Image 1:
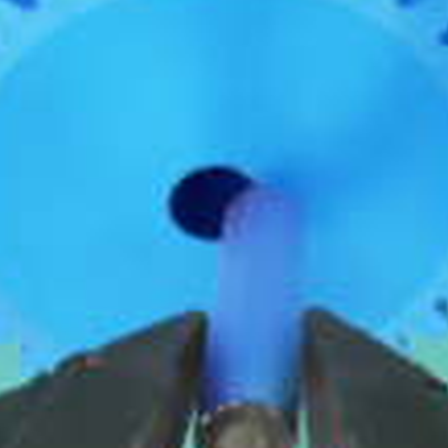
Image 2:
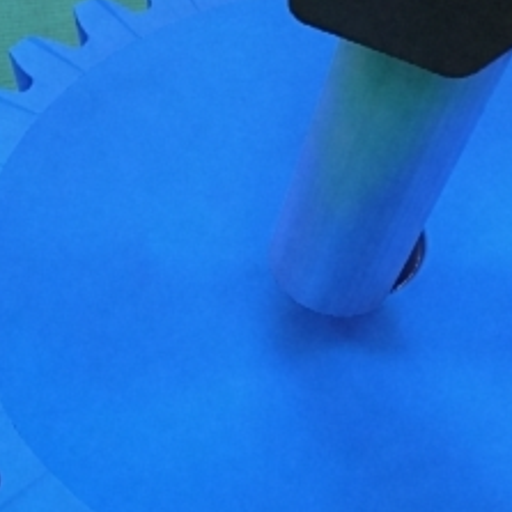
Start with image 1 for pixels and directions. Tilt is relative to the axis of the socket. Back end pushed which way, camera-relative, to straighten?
Away from the camera.
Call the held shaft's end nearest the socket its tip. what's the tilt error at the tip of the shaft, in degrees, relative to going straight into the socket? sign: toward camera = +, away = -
-12°
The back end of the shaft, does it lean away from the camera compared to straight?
No
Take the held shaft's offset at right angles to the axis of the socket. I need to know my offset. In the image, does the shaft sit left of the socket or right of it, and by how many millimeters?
Right of it, 7.2 mm
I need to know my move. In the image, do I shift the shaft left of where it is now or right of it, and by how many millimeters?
Left of it, 7.2 mm
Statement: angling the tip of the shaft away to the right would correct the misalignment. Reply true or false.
false
